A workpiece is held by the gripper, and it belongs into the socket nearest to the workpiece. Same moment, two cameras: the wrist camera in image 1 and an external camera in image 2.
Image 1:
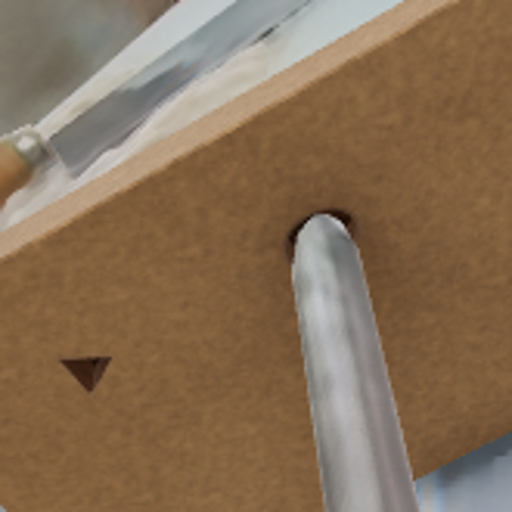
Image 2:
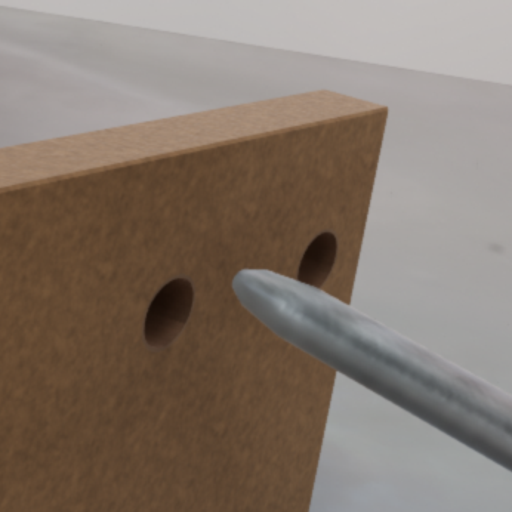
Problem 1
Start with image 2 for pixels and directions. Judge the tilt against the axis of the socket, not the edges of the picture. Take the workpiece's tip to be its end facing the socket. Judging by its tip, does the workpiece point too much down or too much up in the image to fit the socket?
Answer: up
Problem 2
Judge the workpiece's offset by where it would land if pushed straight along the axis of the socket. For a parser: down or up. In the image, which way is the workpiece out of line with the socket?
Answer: up
